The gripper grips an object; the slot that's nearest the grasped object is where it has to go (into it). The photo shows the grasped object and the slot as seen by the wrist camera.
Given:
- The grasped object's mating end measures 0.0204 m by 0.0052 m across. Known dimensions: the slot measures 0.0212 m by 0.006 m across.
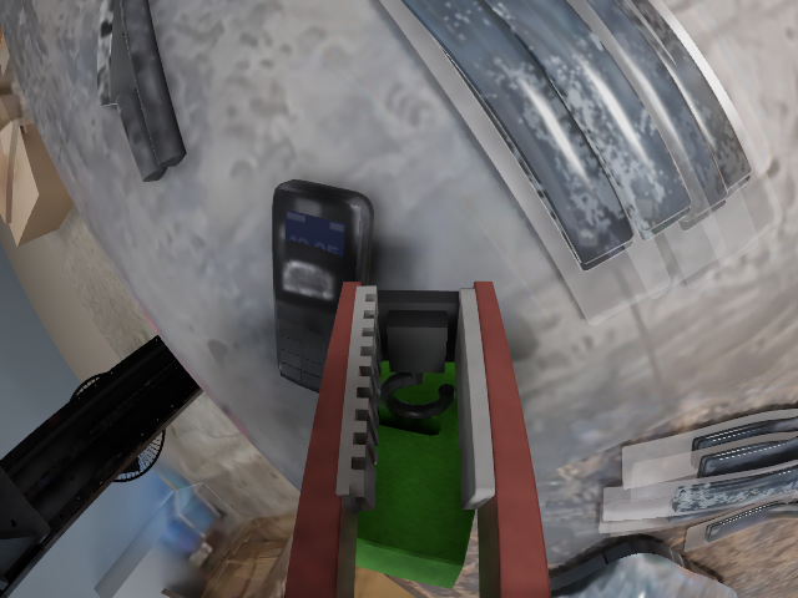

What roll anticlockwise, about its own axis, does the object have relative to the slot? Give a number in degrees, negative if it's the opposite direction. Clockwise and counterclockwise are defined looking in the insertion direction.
+13

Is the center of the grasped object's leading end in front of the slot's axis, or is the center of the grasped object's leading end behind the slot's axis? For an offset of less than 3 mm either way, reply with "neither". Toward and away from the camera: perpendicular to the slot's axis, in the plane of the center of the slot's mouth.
neither

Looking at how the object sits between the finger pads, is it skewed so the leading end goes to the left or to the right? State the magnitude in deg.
0°

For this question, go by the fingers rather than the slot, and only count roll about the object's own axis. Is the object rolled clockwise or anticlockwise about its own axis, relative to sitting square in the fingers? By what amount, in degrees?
2° clockwise

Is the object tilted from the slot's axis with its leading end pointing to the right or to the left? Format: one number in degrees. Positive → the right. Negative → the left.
-1

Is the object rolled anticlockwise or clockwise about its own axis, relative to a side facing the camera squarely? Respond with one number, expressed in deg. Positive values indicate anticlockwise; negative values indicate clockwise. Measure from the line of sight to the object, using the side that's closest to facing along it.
-1

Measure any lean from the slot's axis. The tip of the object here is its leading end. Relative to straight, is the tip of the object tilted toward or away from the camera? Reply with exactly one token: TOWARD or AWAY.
AWAY

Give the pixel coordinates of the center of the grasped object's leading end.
(416, 416)

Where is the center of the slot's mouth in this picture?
(405, 421)

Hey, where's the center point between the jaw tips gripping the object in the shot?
(417, 312)

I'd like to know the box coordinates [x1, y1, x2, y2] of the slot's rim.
[370, 408, 441, 435]

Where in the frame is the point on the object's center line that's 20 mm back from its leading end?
(417, 372)

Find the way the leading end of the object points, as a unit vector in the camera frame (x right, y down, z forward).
[0.03, 0.77, 0.64]

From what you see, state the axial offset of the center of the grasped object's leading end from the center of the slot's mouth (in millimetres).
2.6

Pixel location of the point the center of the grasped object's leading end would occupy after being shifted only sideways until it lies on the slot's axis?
(405, 416)

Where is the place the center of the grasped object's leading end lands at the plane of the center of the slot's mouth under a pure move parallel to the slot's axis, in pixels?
(417, 421)

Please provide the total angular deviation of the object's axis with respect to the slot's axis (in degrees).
2
